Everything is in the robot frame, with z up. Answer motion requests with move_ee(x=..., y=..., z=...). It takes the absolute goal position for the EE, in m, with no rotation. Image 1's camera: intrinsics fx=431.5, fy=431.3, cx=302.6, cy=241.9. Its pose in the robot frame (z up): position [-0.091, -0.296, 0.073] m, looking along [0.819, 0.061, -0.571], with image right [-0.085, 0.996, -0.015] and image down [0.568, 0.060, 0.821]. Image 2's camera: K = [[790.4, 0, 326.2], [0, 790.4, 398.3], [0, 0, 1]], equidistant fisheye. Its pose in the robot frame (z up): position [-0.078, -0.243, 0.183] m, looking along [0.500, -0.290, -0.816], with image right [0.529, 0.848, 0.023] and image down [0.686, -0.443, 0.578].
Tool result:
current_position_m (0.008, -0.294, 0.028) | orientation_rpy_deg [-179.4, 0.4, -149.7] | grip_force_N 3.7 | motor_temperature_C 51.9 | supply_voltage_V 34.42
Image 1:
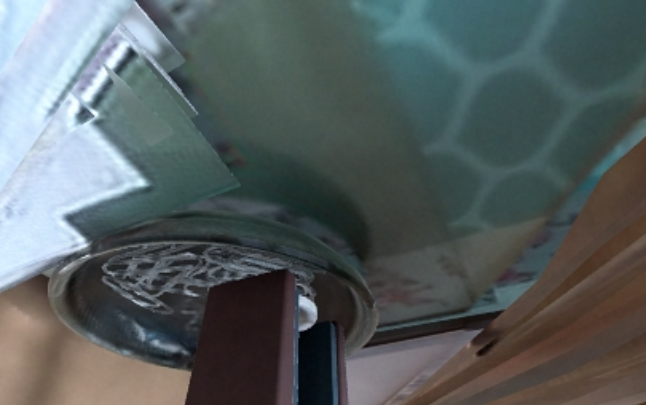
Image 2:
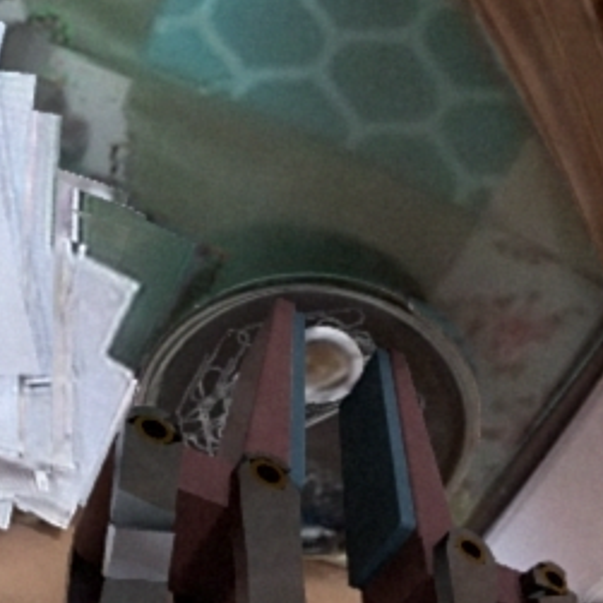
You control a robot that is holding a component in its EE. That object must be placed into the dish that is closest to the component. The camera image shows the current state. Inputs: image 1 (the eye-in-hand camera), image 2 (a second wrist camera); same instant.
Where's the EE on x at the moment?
0.008 m
